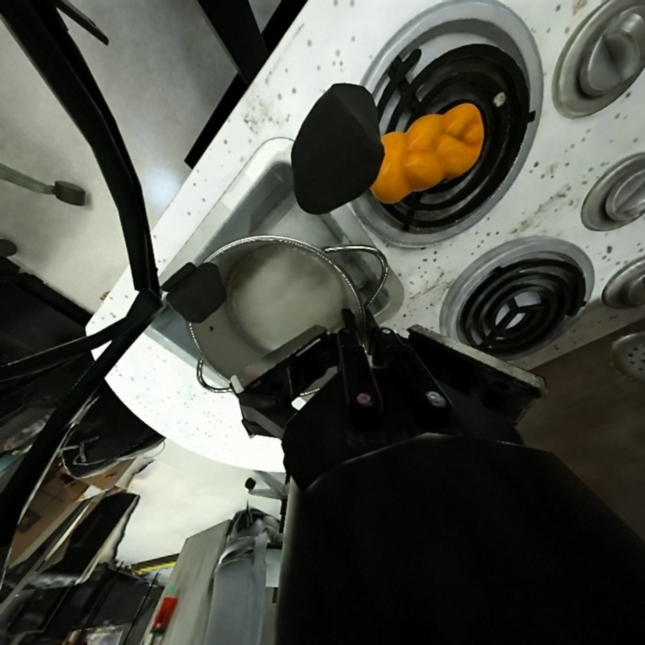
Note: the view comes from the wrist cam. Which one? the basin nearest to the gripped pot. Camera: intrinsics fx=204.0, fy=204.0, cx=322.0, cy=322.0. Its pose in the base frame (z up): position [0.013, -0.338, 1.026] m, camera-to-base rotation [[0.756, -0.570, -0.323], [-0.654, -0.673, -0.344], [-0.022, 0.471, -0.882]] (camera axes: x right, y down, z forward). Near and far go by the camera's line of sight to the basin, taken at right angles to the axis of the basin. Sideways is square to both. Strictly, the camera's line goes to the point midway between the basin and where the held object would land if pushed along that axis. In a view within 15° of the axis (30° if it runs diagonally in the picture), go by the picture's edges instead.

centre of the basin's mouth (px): (263, 312)
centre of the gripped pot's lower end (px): (288, 303)
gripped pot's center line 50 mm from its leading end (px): (280, 325)
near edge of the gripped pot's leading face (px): (314, 257)
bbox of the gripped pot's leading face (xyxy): [236, 249, 339, 347]
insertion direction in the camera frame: [0.02, -0.47, 0.88]
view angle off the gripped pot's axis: 21°
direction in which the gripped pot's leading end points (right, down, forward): [-0.01, -0.42, 0.91]
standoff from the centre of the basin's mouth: 0.70 cm
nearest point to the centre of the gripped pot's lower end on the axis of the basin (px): (261, 315)
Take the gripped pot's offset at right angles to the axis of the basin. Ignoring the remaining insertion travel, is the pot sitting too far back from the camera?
No.
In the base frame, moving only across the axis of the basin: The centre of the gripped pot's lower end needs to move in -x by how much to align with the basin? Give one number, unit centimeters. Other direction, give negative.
3.05
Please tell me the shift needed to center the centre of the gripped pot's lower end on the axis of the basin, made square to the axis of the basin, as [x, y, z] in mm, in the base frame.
[-30.5, 9.1, 0.0]
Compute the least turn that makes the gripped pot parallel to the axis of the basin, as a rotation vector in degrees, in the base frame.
[1, -4, 0]
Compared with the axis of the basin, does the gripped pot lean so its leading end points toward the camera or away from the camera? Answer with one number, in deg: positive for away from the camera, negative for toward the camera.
4
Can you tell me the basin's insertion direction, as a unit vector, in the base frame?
[0.00, 0.00, -1.00]
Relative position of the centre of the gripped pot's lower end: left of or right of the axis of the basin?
right
